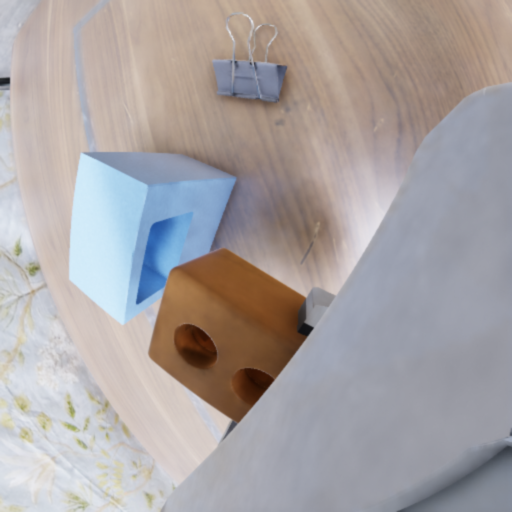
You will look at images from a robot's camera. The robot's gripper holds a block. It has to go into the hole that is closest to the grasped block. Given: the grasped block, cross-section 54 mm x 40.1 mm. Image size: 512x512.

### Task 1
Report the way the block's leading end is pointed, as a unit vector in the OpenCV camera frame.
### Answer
[-0.83, -0.51, 0.22]

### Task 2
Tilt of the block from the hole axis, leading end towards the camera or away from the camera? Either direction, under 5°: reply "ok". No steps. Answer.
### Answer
ok

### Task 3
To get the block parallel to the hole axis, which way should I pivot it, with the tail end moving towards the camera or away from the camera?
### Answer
away

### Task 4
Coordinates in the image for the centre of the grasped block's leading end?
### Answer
[181, 300]

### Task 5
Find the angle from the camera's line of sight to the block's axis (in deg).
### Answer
69.1

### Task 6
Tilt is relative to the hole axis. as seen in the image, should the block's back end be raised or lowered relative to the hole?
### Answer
it should be raised.

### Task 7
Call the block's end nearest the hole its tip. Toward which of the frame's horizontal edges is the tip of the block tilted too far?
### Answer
Toward the top edge

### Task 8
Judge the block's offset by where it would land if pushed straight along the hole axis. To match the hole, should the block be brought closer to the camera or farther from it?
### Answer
Farther

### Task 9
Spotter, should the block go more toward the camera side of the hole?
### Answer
No

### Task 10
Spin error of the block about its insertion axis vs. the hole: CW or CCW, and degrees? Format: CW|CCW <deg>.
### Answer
CW 1.8

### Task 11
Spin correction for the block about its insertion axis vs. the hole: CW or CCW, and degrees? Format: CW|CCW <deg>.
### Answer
CCW 1.8

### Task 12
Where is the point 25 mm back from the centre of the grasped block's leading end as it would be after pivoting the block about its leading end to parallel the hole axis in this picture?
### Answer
[227, 328]

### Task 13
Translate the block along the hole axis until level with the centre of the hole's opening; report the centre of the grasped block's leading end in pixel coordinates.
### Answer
[128, 264]

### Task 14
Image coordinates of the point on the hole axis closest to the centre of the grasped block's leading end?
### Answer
[210, 285]

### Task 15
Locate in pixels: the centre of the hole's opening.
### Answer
[164, 257]
